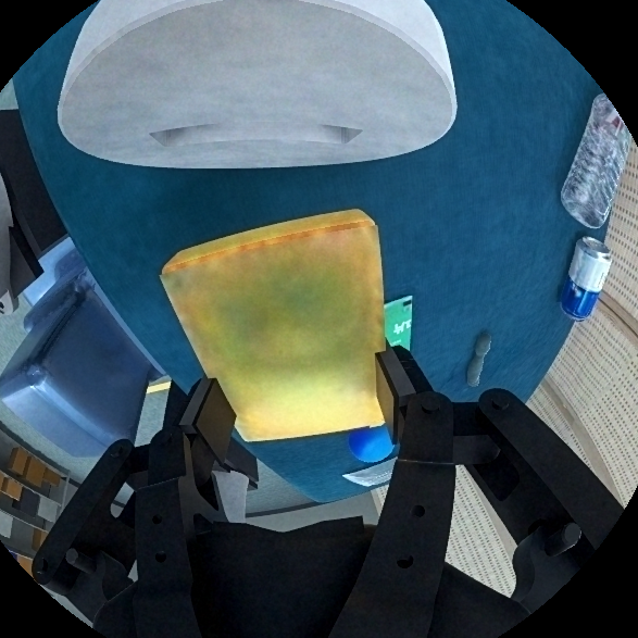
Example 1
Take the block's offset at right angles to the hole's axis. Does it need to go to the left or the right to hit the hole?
left
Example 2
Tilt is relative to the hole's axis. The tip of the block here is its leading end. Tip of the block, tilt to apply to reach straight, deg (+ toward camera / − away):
-10°
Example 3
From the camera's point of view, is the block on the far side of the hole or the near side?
The near side
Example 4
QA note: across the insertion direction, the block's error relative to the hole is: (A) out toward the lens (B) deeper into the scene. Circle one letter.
A
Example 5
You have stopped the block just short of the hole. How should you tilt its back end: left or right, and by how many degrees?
Left, 14°
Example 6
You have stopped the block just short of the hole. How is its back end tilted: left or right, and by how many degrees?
Right, 14°
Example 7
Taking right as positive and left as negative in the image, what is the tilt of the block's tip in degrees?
-14°
